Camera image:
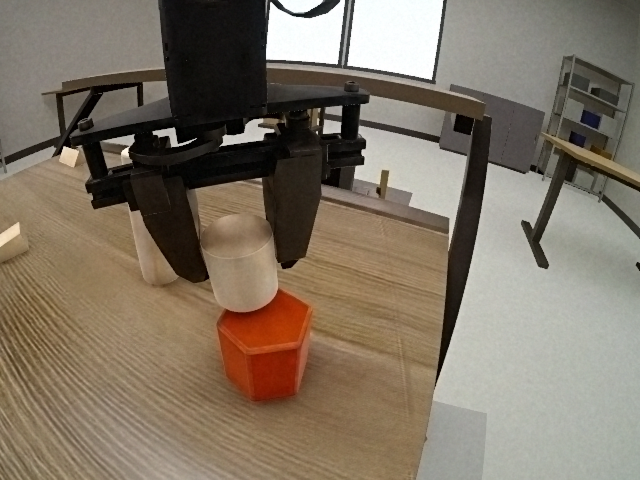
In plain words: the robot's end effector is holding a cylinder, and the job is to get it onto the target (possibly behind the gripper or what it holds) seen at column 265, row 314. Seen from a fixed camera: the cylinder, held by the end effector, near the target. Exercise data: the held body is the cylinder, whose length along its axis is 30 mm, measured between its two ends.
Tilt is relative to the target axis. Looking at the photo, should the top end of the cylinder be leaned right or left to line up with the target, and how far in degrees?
Right, 6°
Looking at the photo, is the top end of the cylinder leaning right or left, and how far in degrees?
Left, 6°
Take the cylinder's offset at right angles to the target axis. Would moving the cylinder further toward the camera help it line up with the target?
Yes
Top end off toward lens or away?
toward
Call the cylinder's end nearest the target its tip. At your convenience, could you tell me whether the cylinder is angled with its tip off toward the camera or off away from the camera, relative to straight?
Away
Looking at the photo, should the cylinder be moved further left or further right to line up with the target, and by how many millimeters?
Further right, 8 mm
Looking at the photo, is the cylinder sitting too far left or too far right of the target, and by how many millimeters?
Too far left, 8 mm
